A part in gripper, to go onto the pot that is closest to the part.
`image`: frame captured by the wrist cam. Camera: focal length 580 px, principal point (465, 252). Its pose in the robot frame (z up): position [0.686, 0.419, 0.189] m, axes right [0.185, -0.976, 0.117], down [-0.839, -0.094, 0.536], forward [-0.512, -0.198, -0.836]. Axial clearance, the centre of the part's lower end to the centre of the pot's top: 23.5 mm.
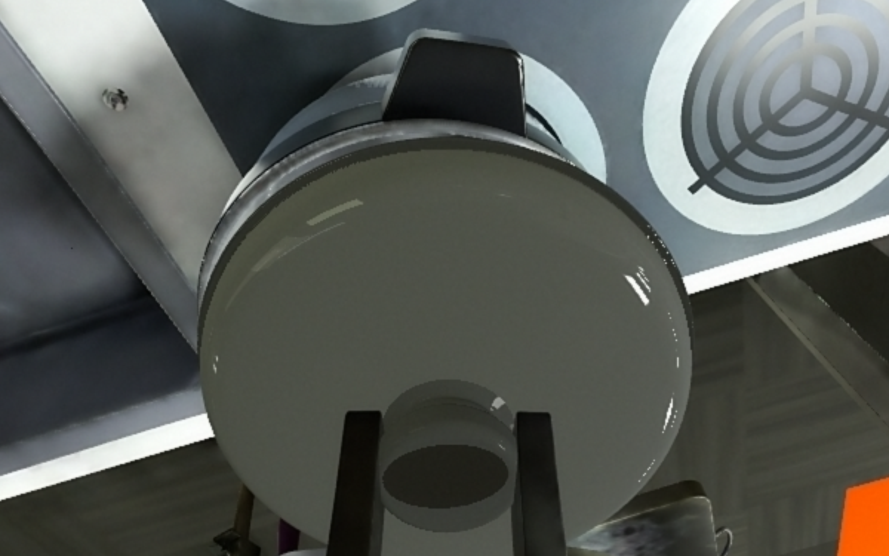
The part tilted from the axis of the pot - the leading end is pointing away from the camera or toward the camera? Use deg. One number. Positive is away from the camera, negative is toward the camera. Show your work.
If it were straight, the part would be seen about 45° from end-on
It's seen about 38° from end-on
Its tail end leans 45 - 38 = 7° toward the camera, so its leading end points away from the camera
Answer: 7

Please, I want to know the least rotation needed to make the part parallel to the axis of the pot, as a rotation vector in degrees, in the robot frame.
[7, -6, 0]

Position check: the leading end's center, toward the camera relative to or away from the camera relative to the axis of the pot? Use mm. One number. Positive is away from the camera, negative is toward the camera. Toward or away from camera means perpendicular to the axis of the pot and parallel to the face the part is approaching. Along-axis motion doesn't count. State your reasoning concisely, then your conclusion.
Leading end at (448, 372), pot at (425, 329)
Gap along the axis ≈ 23.5 mm
Pushed straight on, it lands at (440, 314)
Its miss has a component of 13.4 px toward the camera
Scale that way ≈ 2.7 px/mm
Offset = 13.4 / 2.7 = 5.0 mm
Answer: -5.0

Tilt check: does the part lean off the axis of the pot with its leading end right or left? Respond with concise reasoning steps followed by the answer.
Leading end at (448, 372)
30 mm back along its center line: (448, 464)
If it were straight, that would be at (462, 475)
The difference has a component of 12.7 px left
At about 4.85 px/mm, that's 12.7 / 4.85 = 2.6 mm
Its tail end leans asin(2.6 / 30) = 5° that way, so its leading end points right
Answer: right

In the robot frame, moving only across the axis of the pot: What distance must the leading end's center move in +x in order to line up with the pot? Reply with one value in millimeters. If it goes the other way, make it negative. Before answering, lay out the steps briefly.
Move right ≈ -4.8 mm, along [0.24, -0.97, 0.00]
Move away from the camera ≈ 5.0 mm, along [-0.97, -0.24, 0.00]
x: -4.8 × 0.24 + 5.0 × -0.97 = -6.0 mm
Answer: -6.0

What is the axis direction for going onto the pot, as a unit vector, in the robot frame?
[0.00, 0.00, -1.00]

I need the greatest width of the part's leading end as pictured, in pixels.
488 px

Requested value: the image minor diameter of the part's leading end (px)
401 px

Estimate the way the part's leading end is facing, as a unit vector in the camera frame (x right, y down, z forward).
[-0.02, -0.44, 0.90]

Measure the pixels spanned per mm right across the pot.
3.5

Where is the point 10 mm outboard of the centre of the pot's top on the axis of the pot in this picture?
(428, 353)
